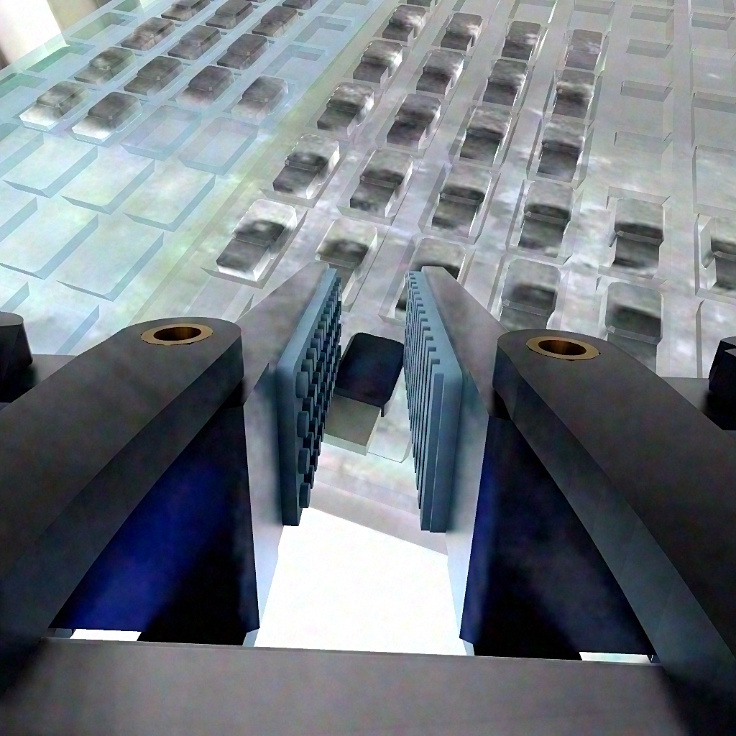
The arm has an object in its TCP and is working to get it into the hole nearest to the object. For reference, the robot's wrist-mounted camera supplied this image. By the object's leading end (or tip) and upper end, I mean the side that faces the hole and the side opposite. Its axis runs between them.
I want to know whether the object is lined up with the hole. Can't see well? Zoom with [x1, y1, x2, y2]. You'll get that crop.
[130, 250, 470, 590]
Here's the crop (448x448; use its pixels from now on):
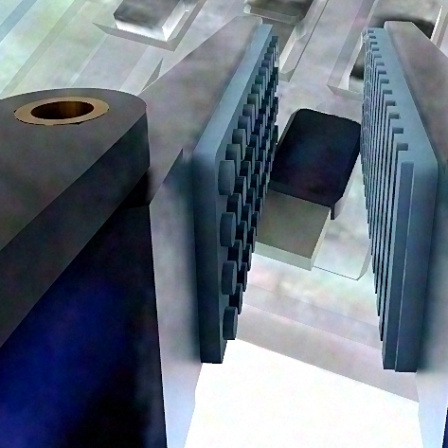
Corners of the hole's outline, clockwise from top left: (319, 99), (414, 124), (363, 281), (255, 246)
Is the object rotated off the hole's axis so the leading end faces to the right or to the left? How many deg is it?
0°
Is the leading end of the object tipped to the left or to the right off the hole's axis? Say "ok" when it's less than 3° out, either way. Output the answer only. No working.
ok
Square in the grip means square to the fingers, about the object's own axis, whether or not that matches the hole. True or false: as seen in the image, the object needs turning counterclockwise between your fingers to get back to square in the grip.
True
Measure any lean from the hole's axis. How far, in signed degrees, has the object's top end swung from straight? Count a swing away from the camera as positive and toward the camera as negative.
+2°
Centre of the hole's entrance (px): (339, 181)
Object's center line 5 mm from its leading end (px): (306, 179)
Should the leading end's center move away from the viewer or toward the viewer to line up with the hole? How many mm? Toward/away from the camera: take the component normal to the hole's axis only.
3.6 mm away
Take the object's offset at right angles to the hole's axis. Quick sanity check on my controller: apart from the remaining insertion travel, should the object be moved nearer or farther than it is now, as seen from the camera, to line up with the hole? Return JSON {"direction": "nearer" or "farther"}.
{"direction": "farther"}
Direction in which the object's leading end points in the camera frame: [0.00, 0.59, 0.81]
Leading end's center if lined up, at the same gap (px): (339, 178)
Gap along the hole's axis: 1.2 mm
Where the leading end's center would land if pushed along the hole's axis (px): (306, 198)
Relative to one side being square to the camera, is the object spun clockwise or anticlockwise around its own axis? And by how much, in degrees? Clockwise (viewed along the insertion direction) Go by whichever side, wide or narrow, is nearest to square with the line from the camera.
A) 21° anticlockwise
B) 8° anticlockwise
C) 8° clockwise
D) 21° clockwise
D
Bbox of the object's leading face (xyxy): [247, 129, 363, 274]
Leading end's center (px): (306, 195)
